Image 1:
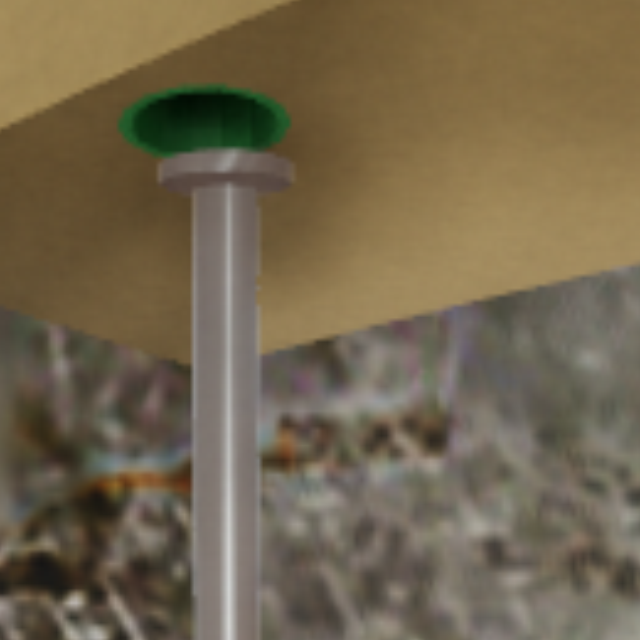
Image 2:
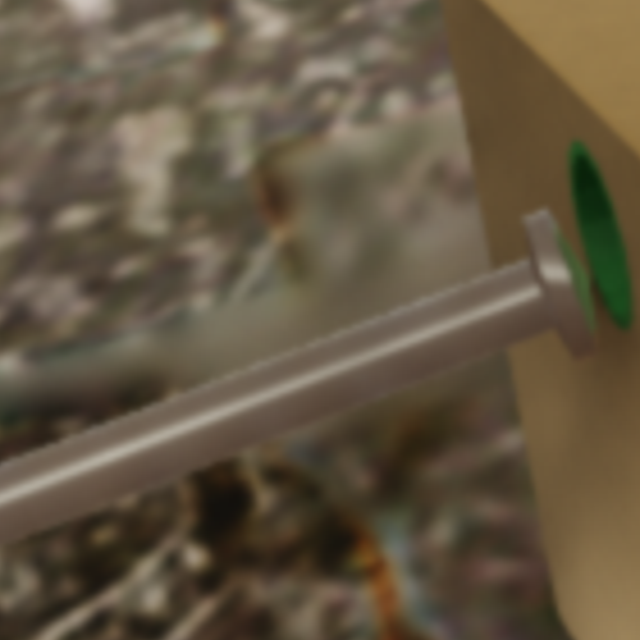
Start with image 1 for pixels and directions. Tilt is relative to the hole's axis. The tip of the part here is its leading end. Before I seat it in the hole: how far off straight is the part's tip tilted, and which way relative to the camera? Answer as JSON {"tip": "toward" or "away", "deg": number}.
{"tip": "toward", "deg": 13}

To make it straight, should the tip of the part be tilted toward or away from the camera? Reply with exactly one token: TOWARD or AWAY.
AWAY

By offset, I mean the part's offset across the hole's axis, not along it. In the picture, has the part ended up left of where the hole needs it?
No

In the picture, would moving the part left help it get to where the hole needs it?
Yes

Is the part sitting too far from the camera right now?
Yes

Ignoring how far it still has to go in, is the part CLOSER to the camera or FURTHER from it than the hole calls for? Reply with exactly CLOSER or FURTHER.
FURTHER

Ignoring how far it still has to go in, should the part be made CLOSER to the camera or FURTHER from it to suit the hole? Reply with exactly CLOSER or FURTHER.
CLOSER
